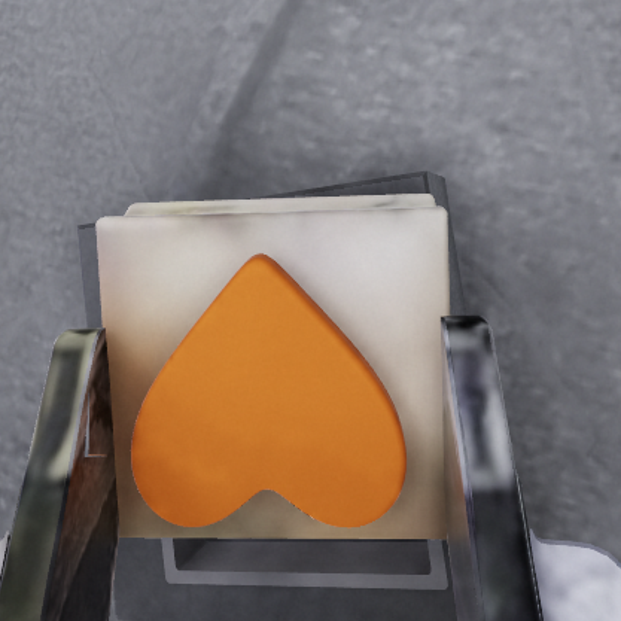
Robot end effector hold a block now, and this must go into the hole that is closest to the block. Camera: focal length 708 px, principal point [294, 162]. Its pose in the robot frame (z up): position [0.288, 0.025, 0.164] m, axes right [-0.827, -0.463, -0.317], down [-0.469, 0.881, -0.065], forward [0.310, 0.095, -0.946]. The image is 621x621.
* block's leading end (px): [286, 338]
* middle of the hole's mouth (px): [279, 438]
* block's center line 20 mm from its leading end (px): [273, 384]
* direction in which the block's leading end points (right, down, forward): [0.08, -0.07, 0.99]
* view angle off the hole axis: 26.1 degrees
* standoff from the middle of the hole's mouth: 19.4 mm
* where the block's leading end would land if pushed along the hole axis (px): [319, 321]
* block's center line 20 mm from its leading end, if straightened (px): [240, 362]
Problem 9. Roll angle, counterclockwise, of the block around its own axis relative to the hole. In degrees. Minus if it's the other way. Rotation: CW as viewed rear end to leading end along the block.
-7.2
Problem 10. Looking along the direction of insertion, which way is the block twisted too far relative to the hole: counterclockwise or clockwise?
clockwise
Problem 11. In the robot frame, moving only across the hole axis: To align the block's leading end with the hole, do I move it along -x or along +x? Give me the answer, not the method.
-x
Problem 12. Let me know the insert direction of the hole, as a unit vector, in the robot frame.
[0.00, 0.00, -1.00]
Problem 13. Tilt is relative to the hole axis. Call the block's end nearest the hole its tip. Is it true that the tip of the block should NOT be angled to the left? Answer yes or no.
yes
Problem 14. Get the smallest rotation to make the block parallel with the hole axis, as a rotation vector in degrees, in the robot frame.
[0, 16, 0]
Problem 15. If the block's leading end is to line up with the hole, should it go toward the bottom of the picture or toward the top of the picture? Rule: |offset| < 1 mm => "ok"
down
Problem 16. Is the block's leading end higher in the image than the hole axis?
yes
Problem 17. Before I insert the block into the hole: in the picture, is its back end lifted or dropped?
Dropped
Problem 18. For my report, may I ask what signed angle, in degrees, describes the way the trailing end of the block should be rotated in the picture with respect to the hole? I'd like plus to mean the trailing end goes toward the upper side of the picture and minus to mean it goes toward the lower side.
+8.2°
